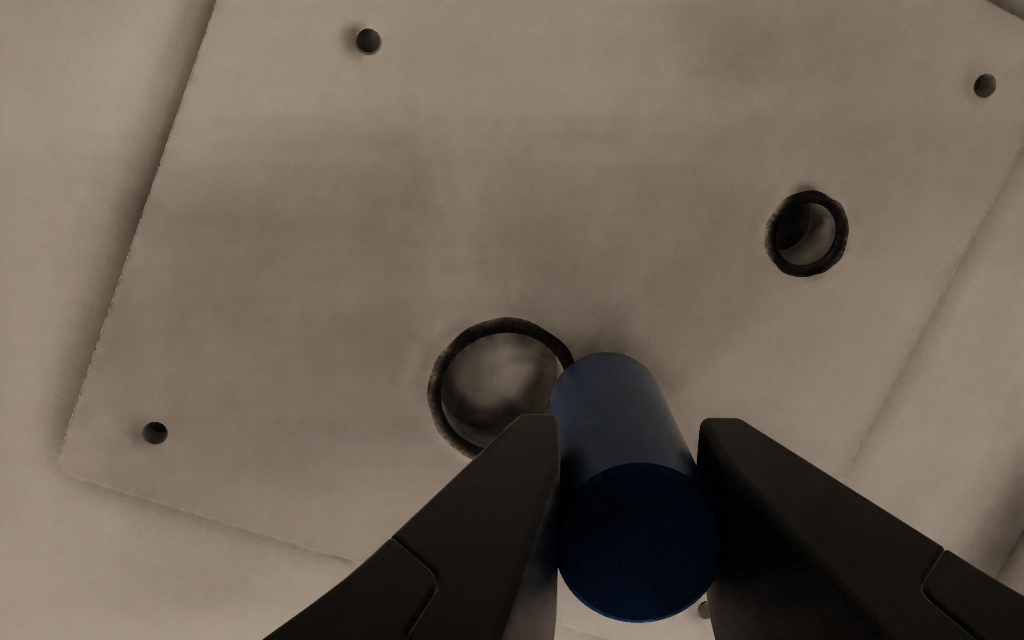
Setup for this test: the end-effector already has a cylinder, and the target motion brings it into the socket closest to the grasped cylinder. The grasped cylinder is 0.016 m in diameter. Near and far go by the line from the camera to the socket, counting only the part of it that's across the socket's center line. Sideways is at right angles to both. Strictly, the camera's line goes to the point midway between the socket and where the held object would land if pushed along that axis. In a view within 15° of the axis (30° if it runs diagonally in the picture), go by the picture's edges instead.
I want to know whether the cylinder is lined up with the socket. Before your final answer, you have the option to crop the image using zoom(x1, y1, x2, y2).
zoom(260, 10, 890, 640)
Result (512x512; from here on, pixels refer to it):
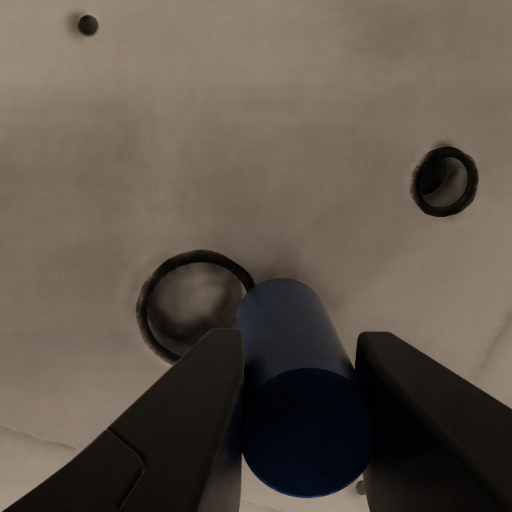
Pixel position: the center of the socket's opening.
(198, 311)
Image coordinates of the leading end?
(281, 322)
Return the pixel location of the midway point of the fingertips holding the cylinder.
(287, 367)
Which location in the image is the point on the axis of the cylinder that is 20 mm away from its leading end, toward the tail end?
(289, 357)
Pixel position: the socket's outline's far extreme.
(220, 353)
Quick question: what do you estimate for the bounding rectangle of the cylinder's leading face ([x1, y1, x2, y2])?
[235, 277, 326, 366]
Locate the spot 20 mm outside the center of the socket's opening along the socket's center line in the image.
(215, 358)
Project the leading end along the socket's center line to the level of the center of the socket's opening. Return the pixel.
(272, 307)
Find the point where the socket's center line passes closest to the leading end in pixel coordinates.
(204, 326)
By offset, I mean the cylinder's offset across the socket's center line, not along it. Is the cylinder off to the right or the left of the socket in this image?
The right
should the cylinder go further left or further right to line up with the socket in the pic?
further left
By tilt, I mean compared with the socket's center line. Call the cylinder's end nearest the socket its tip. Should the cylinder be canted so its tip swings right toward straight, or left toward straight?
Left
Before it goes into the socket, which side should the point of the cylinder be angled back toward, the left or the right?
It should be angled back toward the left.
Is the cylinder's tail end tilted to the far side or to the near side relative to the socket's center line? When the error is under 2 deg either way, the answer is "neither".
near side
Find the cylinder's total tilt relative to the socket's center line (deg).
11.9
